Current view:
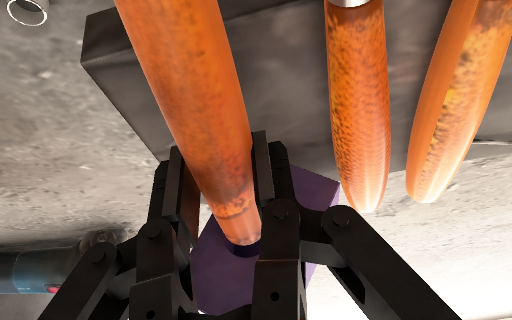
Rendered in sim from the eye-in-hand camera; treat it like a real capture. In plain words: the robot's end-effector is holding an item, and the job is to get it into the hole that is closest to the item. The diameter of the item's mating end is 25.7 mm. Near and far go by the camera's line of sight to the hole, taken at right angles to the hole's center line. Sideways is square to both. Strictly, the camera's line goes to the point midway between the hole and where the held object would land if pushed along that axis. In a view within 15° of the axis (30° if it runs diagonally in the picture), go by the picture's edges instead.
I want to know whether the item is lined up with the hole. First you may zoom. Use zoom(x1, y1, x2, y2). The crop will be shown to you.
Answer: zoom(120, 110, 310, 300)
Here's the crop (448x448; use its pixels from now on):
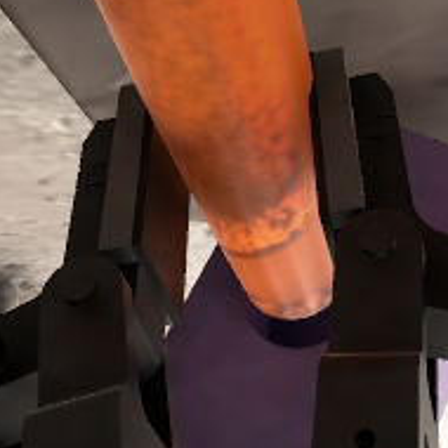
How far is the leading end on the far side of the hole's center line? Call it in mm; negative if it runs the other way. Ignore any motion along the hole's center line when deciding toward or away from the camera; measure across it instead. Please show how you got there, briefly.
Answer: Leading end at [296, 274], hole at [299, 285]
Gap along the axis ≈ 1.7 mm
Pushed straight in, it lands at [297, 277]
Its miss has a component of 8.5 px away from the camera
Scale that way ≈ 4.31 px/mm
Offset = 8.5 / 4.31 = 2.0 mm
Answer: 2.0
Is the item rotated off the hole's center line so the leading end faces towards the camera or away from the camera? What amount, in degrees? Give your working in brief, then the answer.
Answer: If it were straight, the item would be seen about 21° from end-on
It's seen about 30° from end-on
Its back end leans 30 - 21 = 9° away from the camera, so its leading end points towards the camera
Answer: towards, 9°
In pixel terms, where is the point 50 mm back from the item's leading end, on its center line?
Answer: [249, 141]
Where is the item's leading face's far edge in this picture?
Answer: [275, 236]
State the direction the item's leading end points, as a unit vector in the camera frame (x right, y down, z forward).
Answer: [0.15, 0.60, 0.78]
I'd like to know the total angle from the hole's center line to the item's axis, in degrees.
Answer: 10°
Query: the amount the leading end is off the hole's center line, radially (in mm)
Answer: 2.0 mm
